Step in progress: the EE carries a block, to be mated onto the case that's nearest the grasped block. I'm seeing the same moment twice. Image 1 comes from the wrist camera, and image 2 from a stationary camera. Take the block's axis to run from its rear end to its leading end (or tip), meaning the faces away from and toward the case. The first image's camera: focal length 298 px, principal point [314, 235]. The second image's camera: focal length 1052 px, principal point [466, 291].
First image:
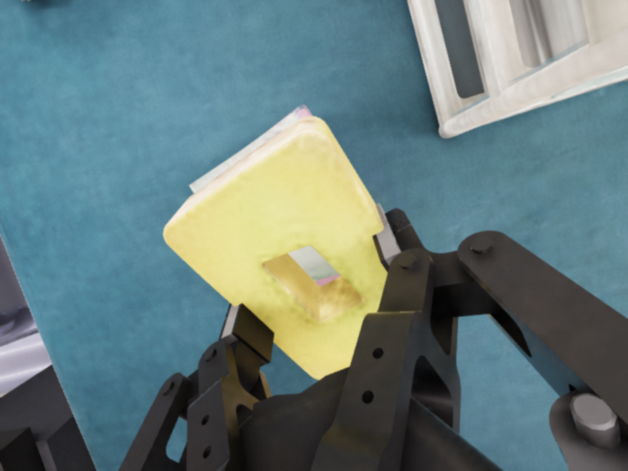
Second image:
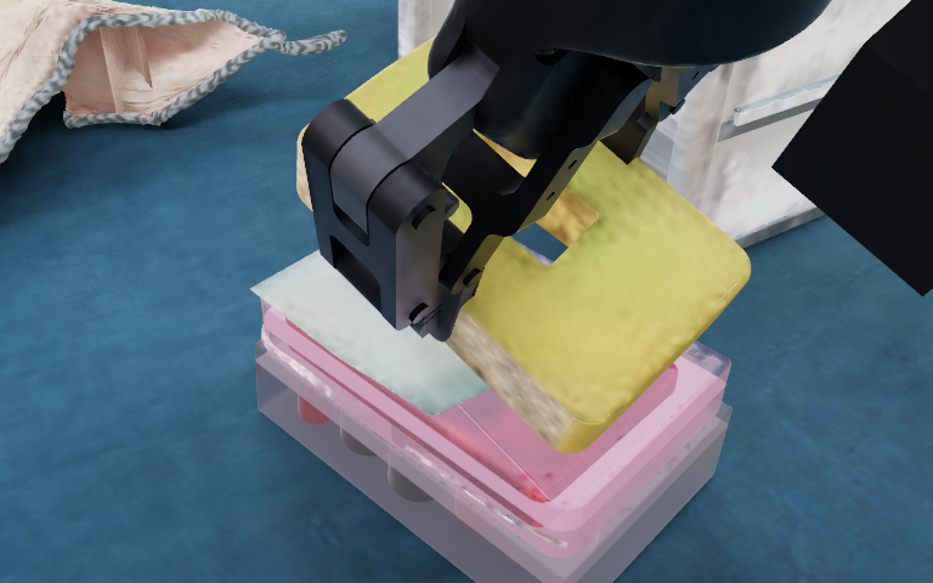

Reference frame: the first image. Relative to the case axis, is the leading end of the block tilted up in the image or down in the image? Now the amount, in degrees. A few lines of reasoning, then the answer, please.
Leading end at [317, 254]
20 mm back along its center line: [318, 282]
If it were straight, that would be at [317, 265]
The difference has a component of 19.0 px down in the image
At about 2.36 px/mm, that's 19.0 / 2.36 = 8.1 mm
Its rear end leans asin(8.1 / 20) = 24° that way, so its leading end points up in the image
Answer: 24 deg up
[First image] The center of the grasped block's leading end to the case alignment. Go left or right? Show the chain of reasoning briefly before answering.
Leading end at [317, 254], case at [307, 241]
Gap along the axis ≈ 29.3 mm
Pushed straight on, it lands at [317, 243]
Its miss has a component of 10.3 px right
Scale that way ≈ 1.75 px/mm
Offset = 10.3 / 1.75 = 5.9 mm
Answer: Left
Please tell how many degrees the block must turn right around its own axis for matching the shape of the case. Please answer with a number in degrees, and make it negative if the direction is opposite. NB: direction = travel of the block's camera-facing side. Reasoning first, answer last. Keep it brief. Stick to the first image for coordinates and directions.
Across its leading end, its midline runs from [259, 285] to [385, 219]
Matched to the case, that would run from [259, 285] to [384, 218]
So it's rolled about 1° right
Answer: -1
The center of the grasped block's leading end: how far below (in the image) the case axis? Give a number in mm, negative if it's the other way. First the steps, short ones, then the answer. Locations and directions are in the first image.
Leading end at [317, 254], case at [307, 241]
Gap along the axis ≈ 29.3 mm
Pushed straight on, it lands at [317, 243]
Its miss has a component of 2.5 px down in the image
Scale that way ≈ 1.73 px/mm
Offset = 2.5 / 1.73 = 1.4 mm
Answer: 1.4
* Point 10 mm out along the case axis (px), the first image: [306, 244]
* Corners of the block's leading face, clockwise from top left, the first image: [177, 203], [316, 105], [431, 296], [318, 344]
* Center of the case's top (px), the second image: [482, 324]
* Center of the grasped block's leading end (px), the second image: [508, 247]
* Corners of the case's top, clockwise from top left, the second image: [241, 290], [421, 185], [735, 359], [568, 520]
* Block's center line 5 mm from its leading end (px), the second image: [511, 238]
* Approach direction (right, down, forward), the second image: [-0.03, 0.76, 0.64]
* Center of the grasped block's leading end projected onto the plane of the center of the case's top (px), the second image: [502, 324]
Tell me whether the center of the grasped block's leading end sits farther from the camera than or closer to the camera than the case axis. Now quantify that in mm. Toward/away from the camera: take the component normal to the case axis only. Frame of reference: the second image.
0.5 mm farther
